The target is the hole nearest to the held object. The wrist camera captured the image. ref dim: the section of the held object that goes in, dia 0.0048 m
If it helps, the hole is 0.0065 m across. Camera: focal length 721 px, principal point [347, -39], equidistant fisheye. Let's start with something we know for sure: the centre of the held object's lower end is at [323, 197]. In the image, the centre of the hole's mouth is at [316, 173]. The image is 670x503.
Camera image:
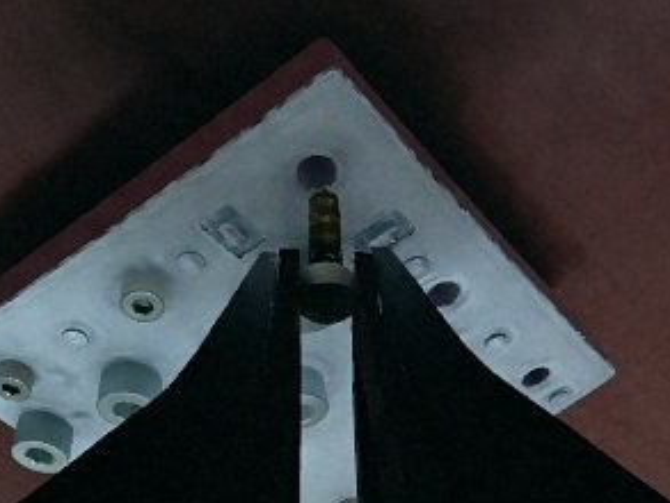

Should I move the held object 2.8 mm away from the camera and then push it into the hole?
No. That move goes the wrong way. Tilt the held object's rear end 6.3 degrees right, pivoting on its leading end. Shift the held object 2.8 mm toward the camera. Then slide it straight in.
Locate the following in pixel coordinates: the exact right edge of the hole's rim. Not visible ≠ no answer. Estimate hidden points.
[336, 168]
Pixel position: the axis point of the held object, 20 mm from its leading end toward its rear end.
[326, 281]
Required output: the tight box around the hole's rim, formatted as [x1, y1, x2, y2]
[296, 156, 336, 189]
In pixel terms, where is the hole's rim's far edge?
[319, 189]
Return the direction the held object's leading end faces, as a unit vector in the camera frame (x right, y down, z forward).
[-0.05, -0.30, 0.95]
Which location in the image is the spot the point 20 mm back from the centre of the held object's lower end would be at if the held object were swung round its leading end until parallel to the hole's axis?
[342, 279]
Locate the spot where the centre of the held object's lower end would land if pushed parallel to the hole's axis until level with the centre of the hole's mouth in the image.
[320, 186]
